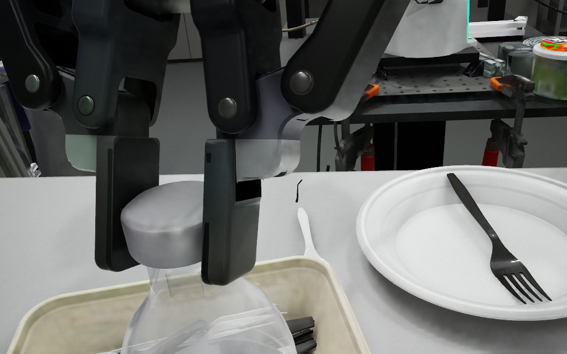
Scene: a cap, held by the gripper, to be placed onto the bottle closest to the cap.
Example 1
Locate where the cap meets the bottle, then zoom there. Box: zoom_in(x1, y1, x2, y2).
zoom_in(100, 170, 270, 340)
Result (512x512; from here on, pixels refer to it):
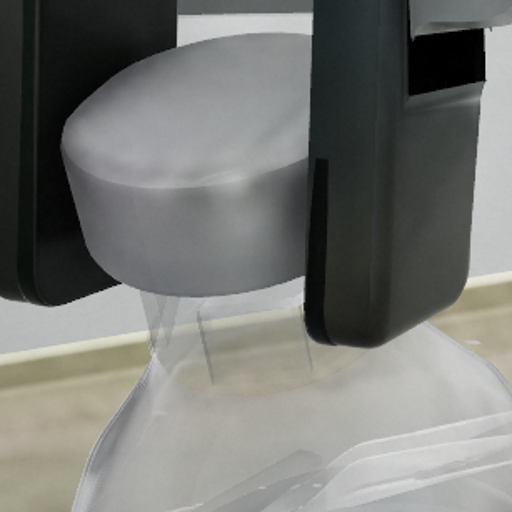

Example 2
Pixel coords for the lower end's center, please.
[245, 208]

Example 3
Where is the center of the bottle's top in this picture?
[260, 240]

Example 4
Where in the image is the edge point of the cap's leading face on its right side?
[396, 174]

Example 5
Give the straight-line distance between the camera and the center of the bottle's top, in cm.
15.5 cm

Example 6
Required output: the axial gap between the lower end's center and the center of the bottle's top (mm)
5.1 mm

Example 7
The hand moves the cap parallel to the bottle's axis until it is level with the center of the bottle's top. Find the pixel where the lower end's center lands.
[254, 252]

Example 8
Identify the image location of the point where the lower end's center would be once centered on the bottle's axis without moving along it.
[251, 197]

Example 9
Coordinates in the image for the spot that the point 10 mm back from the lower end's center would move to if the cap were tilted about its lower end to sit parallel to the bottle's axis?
[226, 119]

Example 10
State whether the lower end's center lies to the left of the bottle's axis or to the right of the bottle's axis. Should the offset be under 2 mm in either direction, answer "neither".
neither

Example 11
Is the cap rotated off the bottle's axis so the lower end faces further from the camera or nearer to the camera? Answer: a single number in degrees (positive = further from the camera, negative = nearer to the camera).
-0.9

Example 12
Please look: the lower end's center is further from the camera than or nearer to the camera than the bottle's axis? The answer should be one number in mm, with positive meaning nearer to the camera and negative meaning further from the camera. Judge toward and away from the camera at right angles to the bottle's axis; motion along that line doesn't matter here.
+1.8

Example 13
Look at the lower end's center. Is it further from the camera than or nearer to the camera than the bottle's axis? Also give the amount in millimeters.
Nearer, 1.8 mm

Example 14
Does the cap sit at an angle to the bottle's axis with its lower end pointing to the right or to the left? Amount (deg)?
Right, 0.4°
